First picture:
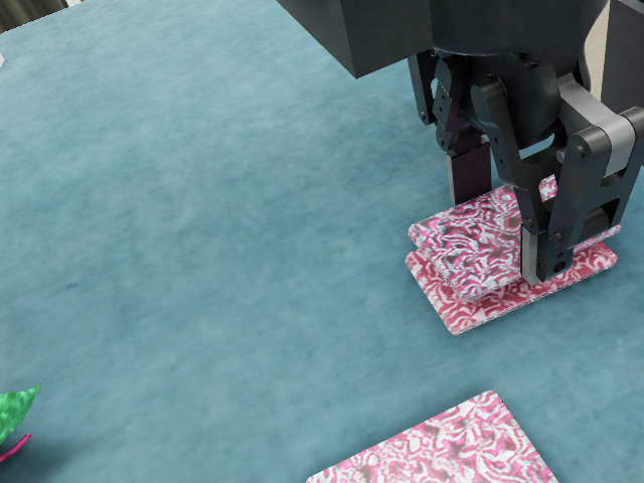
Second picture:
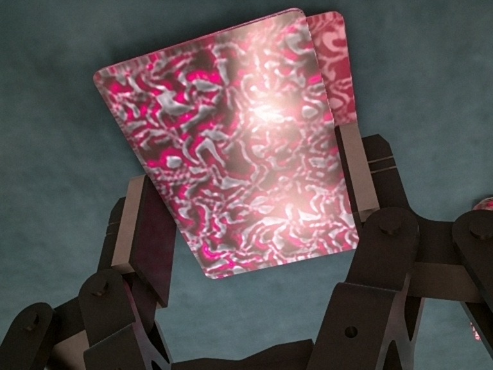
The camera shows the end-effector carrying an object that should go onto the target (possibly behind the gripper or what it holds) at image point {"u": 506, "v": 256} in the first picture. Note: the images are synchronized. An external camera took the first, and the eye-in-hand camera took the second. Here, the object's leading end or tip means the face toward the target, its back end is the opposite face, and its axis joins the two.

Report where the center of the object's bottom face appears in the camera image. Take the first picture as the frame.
[509, 231]

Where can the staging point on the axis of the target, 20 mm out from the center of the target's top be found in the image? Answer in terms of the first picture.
[505, 230]

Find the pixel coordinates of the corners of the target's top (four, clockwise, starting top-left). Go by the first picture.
[403, 254], [551, 191], [621, 259], [453, 332]

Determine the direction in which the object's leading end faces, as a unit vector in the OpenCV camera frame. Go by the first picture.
[0.18, 0.70, 0.69]

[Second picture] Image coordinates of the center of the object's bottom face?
[247, 166]

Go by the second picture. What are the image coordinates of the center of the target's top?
[270, 155]

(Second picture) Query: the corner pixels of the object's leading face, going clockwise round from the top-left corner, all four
[92, 70], [302, 3], [366, 240], [211, 274]

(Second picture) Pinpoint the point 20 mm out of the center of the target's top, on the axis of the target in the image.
[274, 199]

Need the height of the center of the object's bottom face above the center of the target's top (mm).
9.8 mm

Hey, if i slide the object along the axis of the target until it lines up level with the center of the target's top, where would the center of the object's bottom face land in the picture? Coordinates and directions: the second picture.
[247, 146]

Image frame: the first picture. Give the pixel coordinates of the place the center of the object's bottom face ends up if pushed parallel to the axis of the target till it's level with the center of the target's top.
[509, 244]

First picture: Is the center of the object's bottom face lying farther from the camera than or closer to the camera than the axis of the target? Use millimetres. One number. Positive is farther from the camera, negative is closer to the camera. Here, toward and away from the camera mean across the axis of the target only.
8.5

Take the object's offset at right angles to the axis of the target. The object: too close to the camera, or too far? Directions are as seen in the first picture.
Too far

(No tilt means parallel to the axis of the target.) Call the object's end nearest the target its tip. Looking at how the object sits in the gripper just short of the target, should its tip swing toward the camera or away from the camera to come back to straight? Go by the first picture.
Its tip should swing 1.7° away from the camera.

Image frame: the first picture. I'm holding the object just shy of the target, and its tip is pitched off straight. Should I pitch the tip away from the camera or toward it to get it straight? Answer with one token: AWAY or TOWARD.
AWAY

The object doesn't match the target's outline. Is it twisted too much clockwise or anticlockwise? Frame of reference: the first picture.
anticlockwise

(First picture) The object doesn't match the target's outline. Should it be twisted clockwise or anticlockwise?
clockwise
